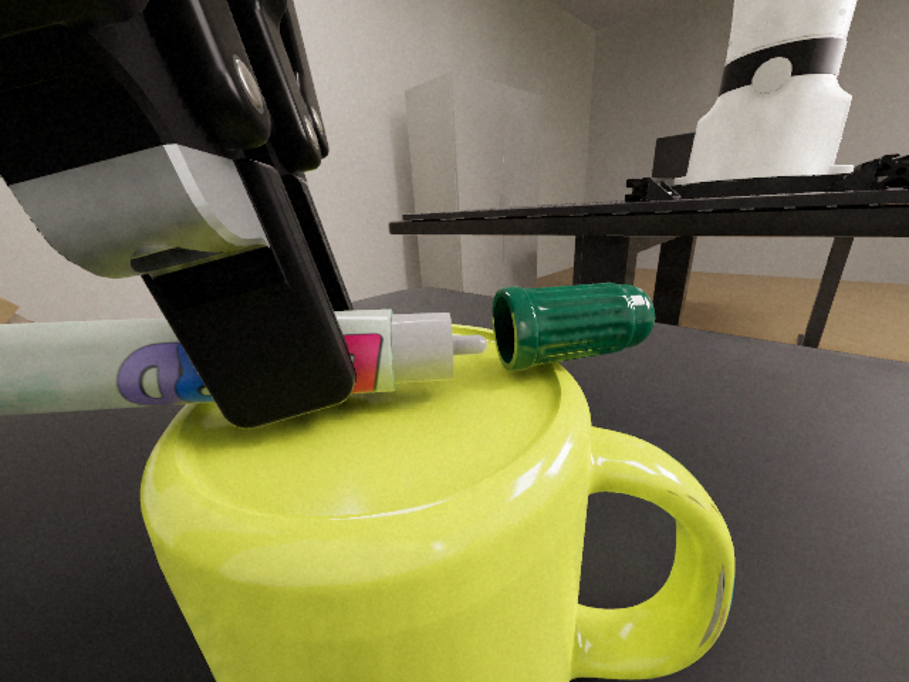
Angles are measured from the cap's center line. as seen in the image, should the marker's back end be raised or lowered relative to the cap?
it should be lowered.
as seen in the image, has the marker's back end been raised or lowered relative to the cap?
it's been raised.
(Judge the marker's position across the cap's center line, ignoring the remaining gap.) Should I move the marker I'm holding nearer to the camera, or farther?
I should move it farther.
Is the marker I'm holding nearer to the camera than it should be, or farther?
It's nearer than it should be.
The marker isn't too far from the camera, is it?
No, it isn't.
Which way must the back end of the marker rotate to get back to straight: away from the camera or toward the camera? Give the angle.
Toward the camera, 2°
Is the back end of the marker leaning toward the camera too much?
No
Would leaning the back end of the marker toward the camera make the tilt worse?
No
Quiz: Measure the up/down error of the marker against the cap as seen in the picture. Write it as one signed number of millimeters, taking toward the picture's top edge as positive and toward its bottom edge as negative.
-3 mm
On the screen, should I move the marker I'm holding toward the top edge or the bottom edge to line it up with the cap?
top
